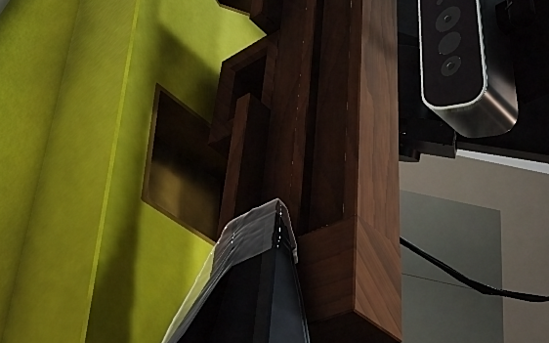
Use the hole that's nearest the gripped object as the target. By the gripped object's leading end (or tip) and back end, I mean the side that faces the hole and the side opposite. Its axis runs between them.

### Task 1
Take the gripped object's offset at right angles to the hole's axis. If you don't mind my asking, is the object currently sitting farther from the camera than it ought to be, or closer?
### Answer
farther

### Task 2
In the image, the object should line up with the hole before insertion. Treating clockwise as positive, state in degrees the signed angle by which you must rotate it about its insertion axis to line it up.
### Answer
-2°

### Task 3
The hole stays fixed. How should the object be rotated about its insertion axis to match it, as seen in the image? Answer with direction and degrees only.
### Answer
counterclockwise 2 degrees

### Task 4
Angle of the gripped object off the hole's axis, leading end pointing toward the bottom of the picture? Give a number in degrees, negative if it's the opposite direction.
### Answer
-1

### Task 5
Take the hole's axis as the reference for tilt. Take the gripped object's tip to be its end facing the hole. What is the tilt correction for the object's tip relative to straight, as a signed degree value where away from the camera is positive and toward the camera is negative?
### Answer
-5°

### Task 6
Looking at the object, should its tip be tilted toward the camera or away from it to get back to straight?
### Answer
toward

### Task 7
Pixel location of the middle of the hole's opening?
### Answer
(207,179)

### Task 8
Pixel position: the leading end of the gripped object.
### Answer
(257,136)

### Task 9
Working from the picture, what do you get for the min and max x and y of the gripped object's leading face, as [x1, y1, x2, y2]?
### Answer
[206, 61, 301, 210]

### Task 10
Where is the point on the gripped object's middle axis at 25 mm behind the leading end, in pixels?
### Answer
(334,96)

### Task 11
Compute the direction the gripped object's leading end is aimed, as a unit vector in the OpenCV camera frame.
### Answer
[-0.76, 0.36, 0.55]

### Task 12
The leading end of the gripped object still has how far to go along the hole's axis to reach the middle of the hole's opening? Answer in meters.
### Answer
0.0034 m

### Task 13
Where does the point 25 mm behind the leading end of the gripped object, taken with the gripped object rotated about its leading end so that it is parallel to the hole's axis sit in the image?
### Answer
(337,94)

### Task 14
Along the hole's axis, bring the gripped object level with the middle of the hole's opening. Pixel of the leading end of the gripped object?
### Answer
(247,141)
